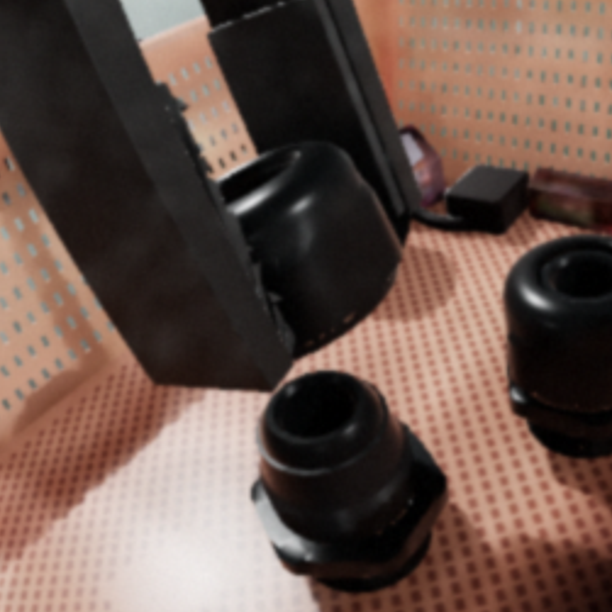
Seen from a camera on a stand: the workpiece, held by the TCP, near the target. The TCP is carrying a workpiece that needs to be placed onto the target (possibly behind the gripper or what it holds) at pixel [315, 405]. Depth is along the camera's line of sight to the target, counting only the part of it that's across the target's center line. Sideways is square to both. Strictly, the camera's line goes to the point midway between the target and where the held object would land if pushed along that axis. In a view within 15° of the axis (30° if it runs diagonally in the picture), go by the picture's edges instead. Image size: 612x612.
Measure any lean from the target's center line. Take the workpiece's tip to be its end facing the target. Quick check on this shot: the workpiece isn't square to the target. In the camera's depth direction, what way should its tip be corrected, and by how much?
Away from the camera, 11°
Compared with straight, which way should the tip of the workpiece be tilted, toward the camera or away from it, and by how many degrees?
Away from the camera, 11°
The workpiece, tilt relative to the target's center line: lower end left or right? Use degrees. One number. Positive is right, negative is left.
12
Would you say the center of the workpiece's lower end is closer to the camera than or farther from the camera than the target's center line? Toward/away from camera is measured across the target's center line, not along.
farther
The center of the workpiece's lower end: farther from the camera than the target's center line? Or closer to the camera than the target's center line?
farther
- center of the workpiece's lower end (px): (307, 305)
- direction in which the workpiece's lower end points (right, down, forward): [0.37, 0.83, 0.41]
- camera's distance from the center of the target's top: 13.7 cm
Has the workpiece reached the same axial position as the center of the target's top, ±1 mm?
no
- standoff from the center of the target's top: 18 mm
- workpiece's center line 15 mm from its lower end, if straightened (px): (287, 236)
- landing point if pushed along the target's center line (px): (329, 377)
